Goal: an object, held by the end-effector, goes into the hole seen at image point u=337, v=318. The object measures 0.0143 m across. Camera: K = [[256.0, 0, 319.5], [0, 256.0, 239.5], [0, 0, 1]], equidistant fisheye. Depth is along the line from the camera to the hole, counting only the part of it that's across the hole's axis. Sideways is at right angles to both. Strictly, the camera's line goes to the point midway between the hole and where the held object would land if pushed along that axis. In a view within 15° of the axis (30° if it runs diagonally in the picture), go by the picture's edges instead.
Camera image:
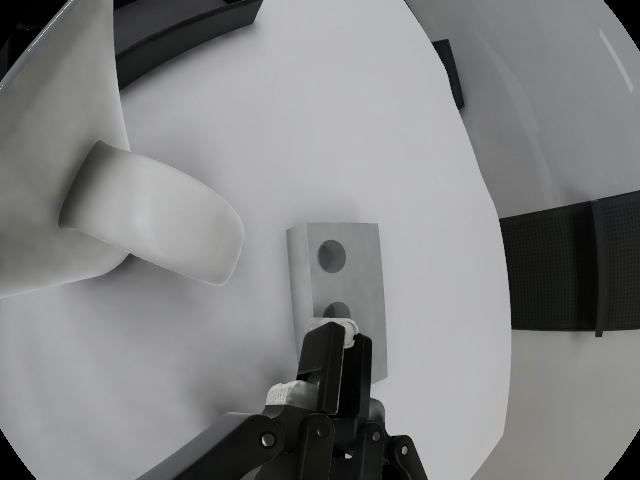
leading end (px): [316, 330]
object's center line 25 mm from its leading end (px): [343, 333]
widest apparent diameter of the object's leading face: 27 px
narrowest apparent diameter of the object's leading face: 24 px
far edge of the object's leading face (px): [327, 334]
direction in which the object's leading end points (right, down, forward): [-0.49, 0.25, 0.83]
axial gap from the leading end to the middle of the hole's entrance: 1 mm
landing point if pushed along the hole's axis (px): [315, 330]
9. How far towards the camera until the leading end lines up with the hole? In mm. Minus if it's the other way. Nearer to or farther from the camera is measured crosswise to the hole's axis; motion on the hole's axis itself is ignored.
-11
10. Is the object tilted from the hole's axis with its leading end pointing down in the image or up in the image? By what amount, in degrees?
down, 8°
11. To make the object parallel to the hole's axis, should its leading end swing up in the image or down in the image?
up
